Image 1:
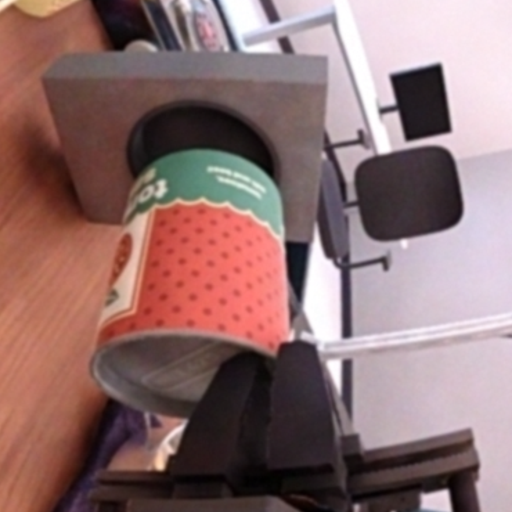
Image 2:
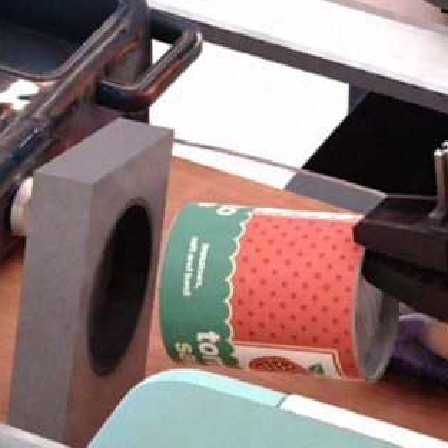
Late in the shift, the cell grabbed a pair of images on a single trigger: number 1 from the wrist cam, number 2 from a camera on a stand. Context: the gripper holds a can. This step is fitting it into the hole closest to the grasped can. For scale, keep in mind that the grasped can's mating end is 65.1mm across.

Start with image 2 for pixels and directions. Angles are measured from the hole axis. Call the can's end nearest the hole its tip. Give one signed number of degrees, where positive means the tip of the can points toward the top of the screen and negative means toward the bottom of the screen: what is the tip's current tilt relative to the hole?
-7

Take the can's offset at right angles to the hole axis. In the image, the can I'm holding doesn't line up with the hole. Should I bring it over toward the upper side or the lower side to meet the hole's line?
lower

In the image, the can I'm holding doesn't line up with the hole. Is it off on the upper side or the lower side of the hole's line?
upper

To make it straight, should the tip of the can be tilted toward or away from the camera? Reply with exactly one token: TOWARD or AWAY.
TOWARD

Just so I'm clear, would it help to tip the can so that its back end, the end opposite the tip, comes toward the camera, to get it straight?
No
